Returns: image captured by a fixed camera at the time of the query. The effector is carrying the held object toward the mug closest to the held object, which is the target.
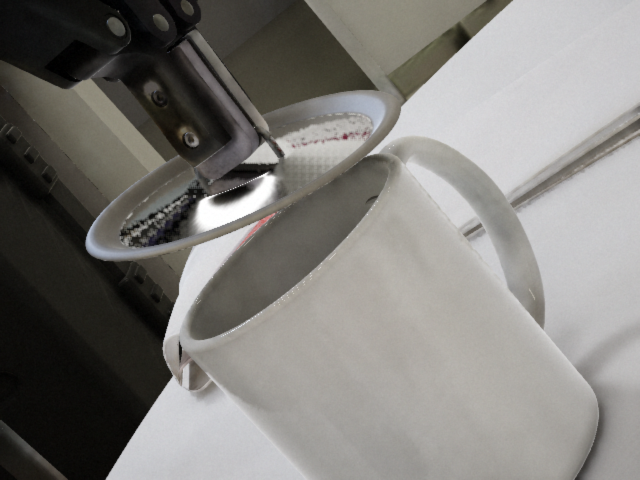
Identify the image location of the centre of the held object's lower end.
(245, 179)
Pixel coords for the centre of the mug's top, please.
(284, 245)
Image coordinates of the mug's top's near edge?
(310, 276)
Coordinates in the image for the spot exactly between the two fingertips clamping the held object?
(241, 158)
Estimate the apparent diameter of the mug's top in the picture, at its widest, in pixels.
286 px
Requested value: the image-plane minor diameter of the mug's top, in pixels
72 px
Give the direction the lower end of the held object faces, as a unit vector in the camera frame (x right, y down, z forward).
[0.40, 0.86, 0.33]
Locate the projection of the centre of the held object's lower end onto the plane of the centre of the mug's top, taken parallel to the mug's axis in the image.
(288, 228)
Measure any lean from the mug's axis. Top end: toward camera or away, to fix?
away
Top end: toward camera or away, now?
toward
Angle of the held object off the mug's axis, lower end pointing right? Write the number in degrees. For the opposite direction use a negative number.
-15.4
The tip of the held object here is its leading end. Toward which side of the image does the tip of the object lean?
Left
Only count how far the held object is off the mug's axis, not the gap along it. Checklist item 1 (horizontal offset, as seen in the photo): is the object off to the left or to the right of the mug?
Right
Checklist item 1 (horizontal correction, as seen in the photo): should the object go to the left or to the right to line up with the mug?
Left
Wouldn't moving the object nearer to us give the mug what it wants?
Yes
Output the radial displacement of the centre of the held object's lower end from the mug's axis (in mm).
13.3 mm
